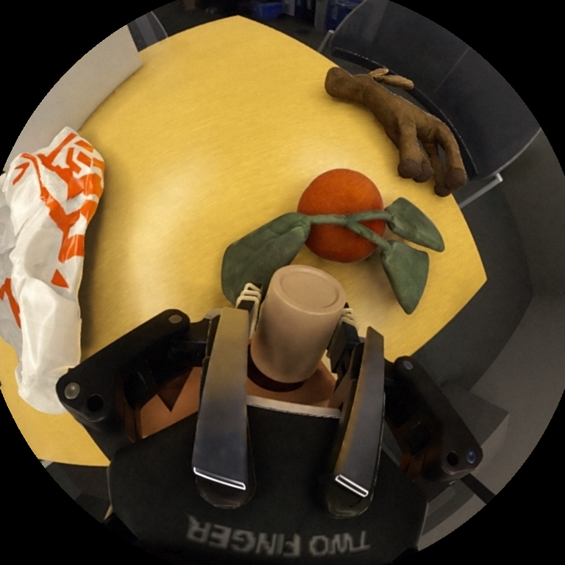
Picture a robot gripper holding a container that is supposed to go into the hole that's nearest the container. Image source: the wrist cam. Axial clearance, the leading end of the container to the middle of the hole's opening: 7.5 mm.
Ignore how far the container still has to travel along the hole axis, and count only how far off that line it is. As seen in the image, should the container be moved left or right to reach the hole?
Left
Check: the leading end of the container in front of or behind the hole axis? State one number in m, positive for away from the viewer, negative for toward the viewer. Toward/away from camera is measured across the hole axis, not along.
+0.0050
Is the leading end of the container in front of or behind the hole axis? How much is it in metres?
Behind, 0.0050 m
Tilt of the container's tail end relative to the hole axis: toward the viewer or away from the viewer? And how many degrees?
Toward, 9 degrees
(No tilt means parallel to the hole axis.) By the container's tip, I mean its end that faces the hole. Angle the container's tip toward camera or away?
toward
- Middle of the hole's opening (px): (276, 362)
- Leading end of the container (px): (286, 351)
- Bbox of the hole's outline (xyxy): [241, 338, 310, 392]
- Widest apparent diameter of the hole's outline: 71 px
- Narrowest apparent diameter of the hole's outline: 52 px
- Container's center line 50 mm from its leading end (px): (308, 291)
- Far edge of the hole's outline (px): (284, 340)
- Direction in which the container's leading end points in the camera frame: [-0.20, 0.79, 0.59]
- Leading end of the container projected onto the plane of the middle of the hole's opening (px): (283, 358)
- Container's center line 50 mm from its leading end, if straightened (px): (308, 283)
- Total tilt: 9 degrees
